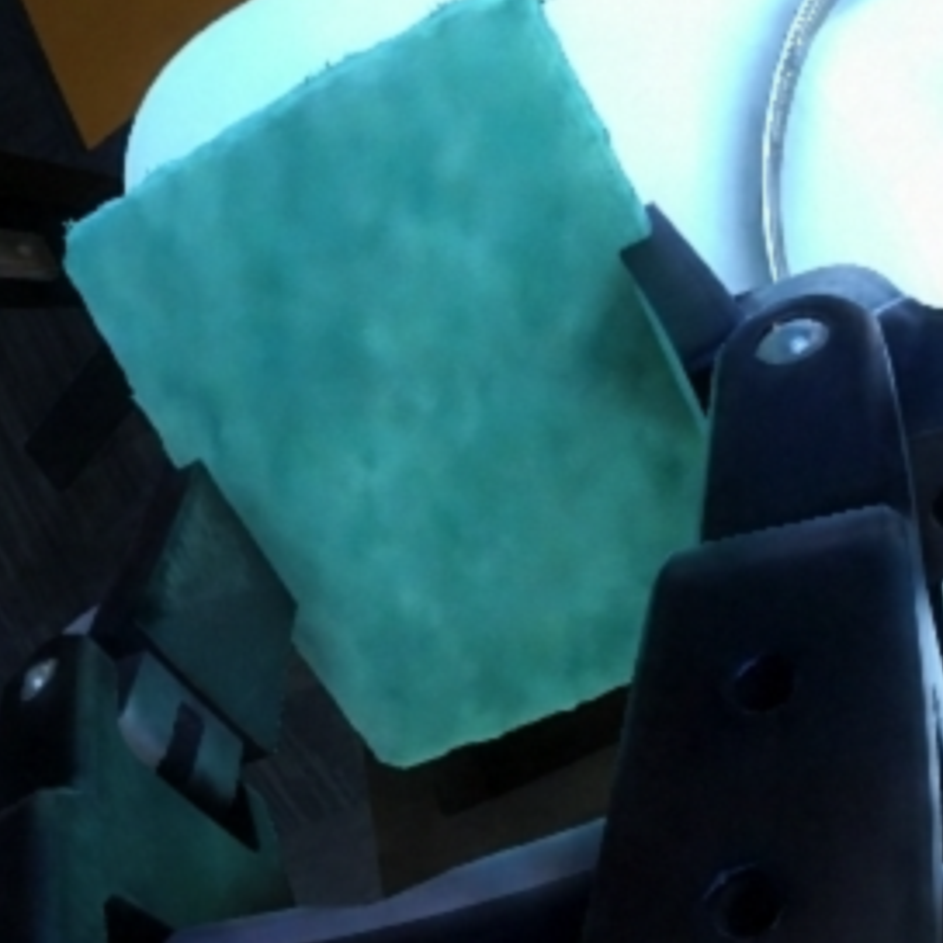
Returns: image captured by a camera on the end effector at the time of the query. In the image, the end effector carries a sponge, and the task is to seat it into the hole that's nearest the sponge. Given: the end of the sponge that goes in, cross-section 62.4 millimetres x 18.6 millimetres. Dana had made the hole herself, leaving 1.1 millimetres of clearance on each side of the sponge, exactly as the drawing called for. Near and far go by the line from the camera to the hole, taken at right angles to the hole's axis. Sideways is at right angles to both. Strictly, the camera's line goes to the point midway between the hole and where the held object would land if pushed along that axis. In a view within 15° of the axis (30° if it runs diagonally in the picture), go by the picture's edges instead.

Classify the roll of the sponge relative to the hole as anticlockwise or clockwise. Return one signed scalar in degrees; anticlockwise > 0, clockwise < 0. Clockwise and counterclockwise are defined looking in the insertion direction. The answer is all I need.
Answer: -3
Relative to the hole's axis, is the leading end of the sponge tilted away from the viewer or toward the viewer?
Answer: toward
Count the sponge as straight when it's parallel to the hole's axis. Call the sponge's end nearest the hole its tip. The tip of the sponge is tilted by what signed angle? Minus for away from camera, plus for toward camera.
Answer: +17°
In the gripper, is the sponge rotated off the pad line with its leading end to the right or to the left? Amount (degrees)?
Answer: 0°
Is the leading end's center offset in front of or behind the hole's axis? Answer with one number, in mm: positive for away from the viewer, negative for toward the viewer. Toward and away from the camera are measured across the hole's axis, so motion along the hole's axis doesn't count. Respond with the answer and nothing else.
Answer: -4.0
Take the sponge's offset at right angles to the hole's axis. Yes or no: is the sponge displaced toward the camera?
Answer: Yes
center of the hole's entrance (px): (612, 682)
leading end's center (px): (594, 671)
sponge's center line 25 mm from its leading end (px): (509, 525)
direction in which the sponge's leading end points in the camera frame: [0.45, 0.87, 0.22]
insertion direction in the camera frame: [0.49, 0.69, 0.53]
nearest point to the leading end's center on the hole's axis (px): (581, 652)
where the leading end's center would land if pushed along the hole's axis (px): (625, 701)
